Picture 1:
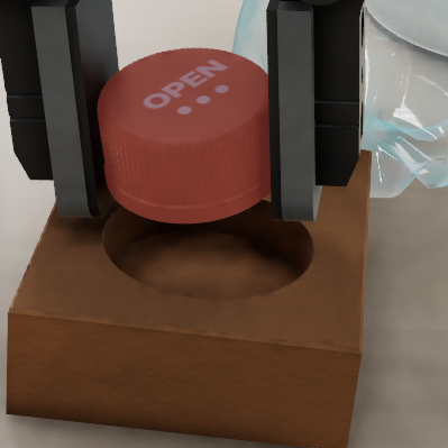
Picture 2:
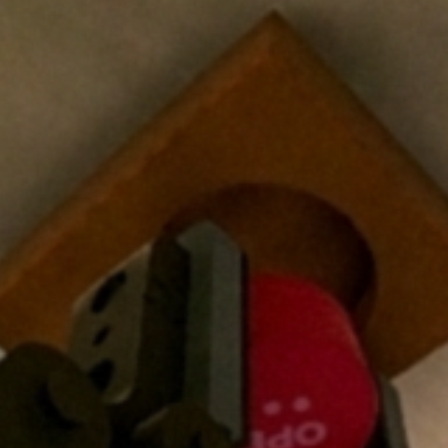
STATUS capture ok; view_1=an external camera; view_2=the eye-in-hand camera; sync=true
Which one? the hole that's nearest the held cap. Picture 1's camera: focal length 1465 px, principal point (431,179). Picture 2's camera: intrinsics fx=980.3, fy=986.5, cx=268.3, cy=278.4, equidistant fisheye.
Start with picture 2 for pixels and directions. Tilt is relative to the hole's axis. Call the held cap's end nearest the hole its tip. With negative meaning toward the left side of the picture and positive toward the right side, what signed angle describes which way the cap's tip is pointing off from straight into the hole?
-13°
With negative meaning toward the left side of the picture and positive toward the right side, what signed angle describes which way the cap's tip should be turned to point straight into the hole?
+13°
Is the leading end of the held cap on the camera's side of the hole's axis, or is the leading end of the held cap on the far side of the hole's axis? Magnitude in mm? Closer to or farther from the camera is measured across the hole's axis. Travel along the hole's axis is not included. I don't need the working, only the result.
Far side, 5.2 mm
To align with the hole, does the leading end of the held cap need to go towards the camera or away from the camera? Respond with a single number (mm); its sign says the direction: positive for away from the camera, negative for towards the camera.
-5.2
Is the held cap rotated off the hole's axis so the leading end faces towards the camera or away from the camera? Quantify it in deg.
Away, 2 degrees
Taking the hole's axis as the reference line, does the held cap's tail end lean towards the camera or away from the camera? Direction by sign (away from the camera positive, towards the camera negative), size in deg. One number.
-2
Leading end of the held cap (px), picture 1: (195,167)
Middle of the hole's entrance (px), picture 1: (209,240)
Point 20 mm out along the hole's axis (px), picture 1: (219,133)
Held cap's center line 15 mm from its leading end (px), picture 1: (186,92)
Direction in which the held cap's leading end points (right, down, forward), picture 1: [-0.01, 0.78, 0.62]
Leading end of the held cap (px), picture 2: (256,361)
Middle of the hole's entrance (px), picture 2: (261,288)
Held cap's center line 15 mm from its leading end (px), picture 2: (276,428)
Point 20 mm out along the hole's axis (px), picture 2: (254,369)
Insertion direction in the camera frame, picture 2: [0.04, -0.52, 0.85]
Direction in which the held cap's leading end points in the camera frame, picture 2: [-0.19, -0.51, 0.84]
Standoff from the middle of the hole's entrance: 11.3 mm
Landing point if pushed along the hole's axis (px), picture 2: (259,317)
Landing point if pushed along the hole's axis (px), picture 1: (190,226)
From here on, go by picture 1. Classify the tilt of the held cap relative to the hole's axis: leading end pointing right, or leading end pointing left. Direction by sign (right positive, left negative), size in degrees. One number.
9
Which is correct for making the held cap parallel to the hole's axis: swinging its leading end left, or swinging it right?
Left
